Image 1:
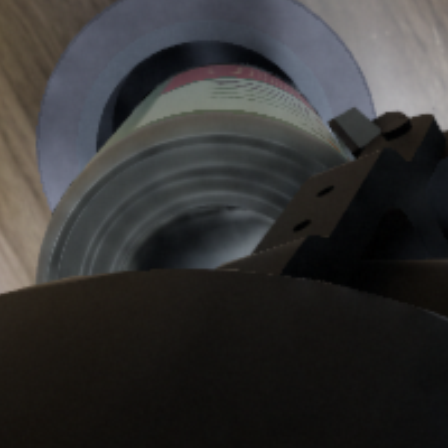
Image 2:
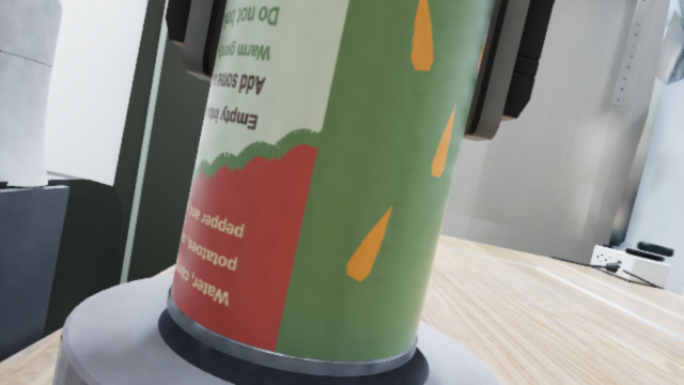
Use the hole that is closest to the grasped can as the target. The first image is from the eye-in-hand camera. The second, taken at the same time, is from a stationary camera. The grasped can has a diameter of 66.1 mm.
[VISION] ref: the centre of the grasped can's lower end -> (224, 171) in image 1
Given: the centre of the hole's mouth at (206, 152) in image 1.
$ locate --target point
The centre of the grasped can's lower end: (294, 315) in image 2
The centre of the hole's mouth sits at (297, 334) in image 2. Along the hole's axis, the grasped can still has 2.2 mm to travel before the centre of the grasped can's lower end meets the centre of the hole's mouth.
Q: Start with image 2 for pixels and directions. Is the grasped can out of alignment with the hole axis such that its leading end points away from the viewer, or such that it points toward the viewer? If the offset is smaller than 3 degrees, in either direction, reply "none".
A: none
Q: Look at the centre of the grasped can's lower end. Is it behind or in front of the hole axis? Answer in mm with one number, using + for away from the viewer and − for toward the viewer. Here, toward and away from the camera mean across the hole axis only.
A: 7.4
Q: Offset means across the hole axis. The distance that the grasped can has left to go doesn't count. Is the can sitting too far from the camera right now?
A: Yes
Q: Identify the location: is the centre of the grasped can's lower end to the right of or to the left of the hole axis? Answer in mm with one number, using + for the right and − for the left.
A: -1.8
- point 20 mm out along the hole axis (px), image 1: (205, 168)
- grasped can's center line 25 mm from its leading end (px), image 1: (223, 192)
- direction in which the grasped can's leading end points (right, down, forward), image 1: [0.04, -0.21, 0.98]
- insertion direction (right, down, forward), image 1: [0.02, -0.23, 0.97]
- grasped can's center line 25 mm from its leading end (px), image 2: (313, 225)
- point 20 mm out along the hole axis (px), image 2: (313, 257)
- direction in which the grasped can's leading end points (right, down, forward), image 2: [-0.21, 0.97, 0.07]
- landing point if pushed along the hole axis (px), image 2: (292, 323)
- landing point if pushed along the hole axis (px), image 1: (224, 169)
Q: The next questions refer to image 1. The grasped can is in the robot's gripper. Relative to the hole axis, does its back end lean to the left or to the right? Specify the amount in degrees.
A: 1 degree left
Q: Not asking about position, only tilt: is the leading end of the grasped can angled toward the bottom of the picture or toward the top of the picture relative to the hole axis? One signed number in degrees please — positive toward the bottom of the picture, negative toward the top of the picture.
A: 1
